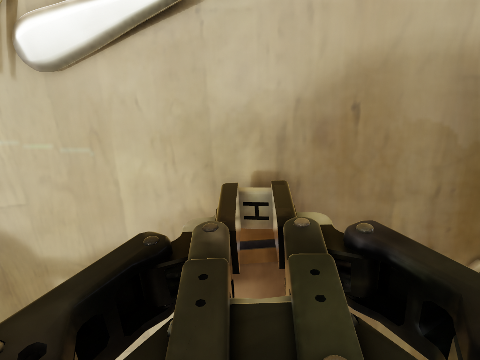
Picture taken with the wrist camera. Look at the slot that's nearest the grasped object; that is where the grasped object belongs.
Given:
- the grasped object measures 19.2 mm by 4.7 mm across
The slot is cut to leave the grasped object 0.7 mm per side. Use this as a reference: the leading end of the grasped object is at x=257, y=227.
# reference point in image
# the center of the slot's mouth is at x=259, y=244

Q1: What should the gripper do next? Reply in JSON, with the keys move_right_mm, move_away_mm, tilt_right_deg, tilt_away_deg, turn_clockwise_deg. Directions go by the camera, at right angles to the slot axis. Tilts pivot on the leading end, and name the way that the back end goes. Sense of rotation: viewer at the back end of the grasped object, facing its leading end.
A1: {"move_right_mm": 0.4, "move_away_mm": -0.9, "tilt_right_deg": 0, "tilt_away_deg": 1, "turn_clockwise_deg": -11}

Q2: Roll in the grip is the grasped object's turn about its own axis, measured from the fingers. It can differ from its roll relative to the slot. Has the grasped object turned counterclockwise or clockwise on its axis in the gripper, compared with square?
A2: clockwise

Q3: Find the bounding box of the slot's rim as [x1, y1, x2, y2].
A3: [236, 239, 282, 249]

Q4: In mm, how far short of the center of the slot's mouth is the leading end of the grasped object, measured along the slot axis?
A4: 8.7 mm

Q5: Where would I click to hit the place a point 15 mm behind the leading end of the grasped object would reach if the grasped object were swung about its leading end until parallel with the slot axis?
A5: x=255, y=197

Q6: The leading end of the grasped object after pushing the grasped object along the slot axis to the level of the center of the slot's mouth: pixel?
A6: x=258, y=243

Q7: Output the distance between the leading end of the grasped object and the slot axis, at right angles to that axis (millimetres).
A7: 1.0 mm
